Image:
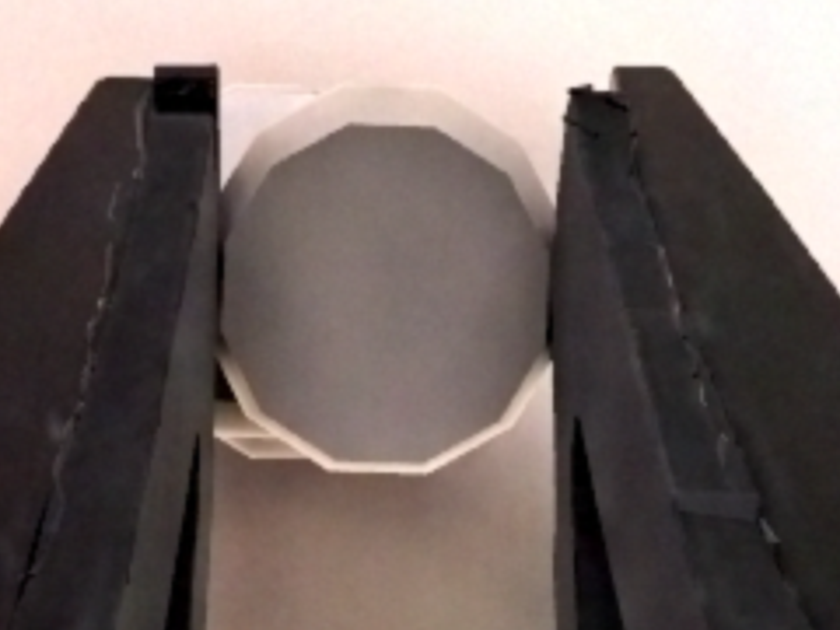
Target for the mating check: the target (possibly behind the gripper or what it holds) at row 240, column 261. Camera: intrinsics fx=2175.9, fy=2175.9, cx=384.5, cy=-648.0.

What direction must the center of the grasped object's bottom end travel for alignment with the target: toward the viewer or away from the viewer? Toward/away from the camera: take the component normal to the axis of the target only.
away
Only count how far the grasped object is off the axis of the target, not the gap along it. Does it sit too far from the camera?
No.
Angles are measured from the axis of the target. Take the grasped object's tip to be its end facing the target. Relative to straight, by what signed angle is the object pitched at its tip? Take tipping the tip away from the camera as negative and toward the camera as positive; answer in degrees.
-33°
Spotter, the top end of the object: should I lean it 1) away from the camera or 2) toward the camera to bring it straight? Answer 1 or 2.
1
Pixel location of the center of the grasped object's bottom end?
(384, 260)
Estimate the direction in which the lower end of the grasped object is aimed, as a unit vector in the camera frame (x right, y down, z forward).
[-0.01, 0.11, 0.99]
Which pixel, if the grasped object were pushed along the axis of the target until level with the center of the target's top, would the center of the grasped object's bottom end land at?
(385, 296)
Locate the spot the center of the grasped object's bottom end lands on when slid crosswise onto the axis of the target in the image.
(255, 202)
